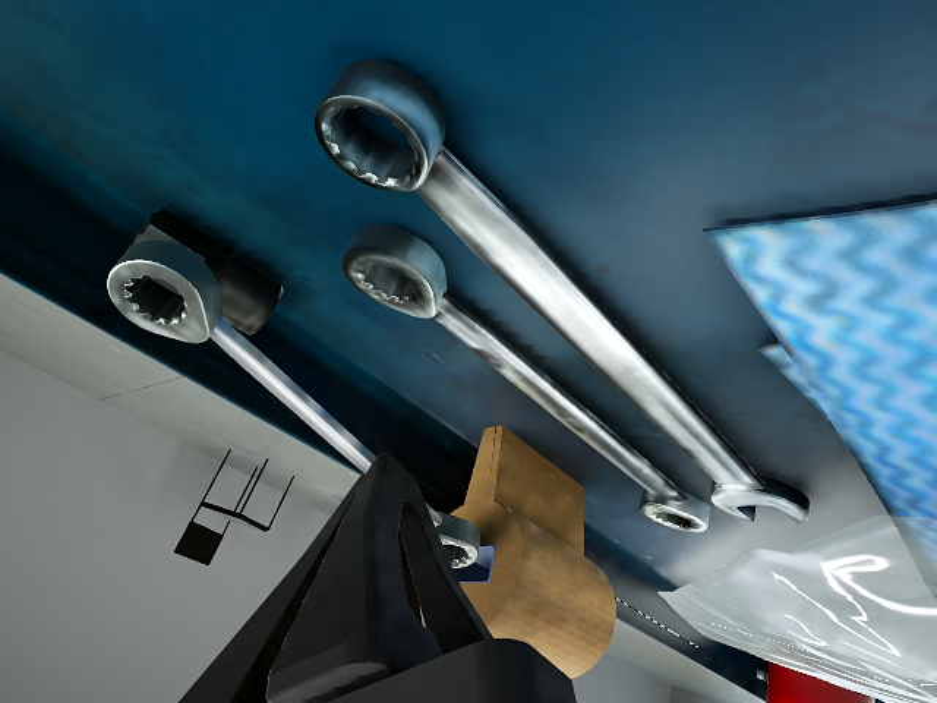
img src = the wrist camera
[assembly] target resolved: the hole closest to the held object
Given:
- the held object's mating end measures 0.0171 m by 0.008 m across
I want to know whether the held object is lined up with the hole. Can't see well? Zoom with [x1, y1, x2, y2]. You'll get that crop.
[390, 490, 540, 640]
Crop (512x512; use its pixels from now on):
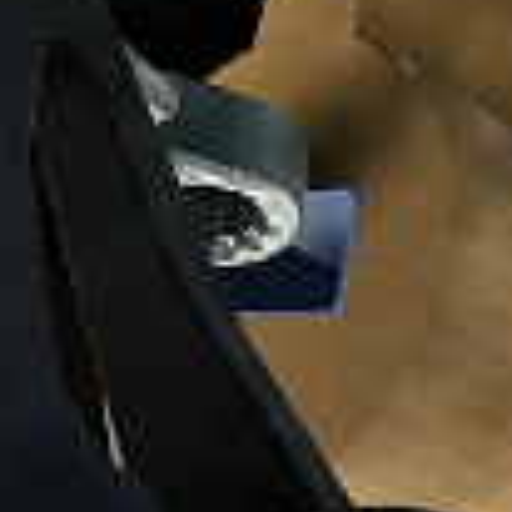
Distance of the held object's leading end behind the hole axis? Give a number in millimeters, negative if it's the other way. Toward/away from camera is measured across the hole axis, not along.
-1
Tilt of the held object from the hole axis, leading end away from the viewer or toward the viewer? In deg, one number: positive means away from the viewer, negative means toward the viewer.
2
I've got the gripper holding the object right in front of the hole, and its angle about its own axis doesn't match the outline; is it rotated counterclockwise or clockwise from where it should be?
It's rotated 14° counterclockwise from where it should be.
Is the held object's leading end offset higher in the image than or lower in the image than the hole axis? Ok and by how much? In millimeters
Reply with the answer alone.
higher, 2 mm
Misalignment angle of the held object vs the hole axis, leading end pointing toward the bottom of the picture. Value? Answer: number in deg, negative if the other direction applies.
9
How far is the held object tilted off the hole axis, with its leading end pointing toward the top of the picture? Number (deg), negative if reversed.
-9
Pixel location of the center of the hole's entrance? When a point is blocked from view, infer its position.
[262, 251]
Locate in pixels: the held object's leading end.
[261, 223]
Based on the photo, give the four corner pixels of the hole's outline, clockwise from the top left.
[196, 198], [355, 188], [335, 310], [172, 313]
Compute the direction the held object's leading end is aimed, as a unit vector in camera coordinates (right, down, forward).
[0.54, 0.65, 0.54]
